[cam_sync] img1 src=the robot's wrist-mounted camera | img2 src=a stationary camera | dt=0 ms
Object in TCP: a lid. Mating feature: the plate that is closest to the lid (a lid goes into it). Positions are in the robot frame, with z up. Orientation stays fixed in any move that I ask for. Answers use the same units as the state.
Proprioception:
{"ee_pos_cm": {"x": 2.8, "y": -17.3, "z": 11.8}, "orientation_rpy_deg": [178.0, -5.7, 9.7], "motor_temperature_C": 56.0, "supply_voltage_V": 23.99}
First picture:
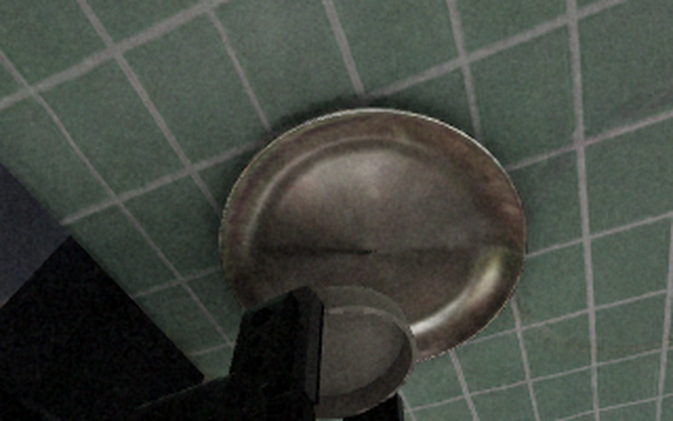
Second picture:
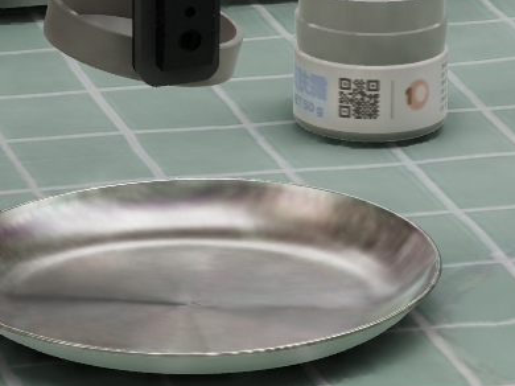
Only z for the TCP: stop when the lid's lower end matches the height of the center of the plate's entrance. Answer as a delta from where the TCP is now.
{"x": 0.0, "y": 0.0, "z": -5.8}
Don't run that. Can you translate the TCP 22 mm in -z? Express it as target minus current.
{"x": 0.0, "y": 0.0, "z": -2.2}
